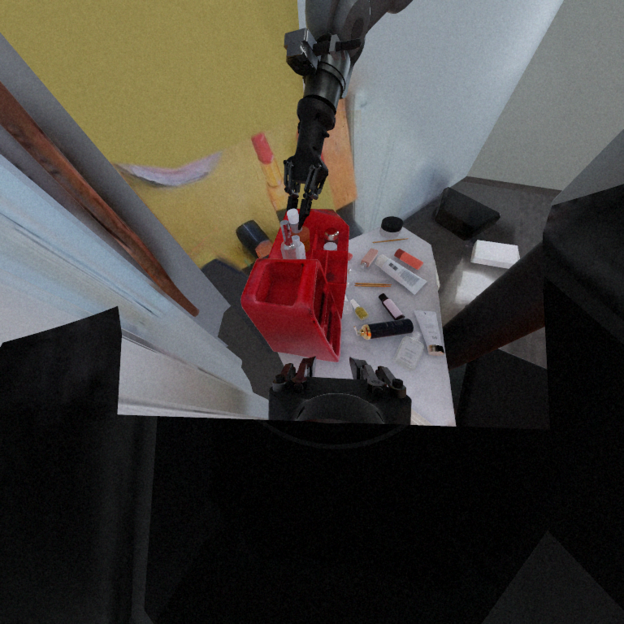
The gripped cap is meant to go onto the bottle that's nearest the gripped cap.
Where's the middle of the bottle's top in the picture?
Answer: (295, 237)
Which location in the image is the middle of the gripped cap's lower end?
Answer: (297, 230)
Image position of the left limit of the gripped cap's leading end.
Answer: (292, 231)
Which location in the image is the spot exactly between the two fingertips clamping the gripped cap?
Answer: (294, 229)
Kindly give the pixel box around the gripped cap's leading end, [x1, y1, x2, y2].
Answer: [292, 226, 302, 233]
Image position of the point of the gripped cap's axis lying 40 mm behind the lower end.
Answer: (292, 213)
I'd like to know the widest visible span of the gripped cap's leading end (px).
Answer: 11 px
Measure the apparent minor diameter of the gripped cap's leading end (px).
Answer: 7 px
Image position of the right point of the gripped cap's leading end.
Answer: (302, 228)
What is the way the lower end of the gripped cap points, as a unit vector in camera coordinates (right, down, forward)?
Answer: [0.18, 0.47, 0.86]
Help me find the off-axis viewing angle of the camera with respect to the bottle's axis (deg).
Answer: 56°
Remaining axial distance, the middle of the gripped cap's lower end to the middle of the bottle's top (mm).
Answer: Can't tell exactly from this far: about 0 to 26 mm. A closer look would settle it.
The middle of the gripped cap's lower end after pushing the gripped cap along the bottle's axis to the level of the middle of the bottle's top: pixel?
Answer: (298, 236)
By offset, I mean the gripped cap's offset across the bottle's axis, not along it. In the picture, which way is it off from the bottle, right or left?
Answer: right
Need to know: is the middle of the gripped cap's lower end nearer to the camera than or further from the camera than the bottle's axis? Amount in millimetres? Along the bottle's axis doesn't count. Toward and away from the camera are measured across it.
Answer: Can't tell exactly from this view: probably between 7.0 mm nearer and 10.0 mm further. A closer look or another angle would help.
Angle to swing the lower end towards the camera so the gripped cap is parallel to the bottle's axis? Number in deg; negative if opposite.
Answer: 3
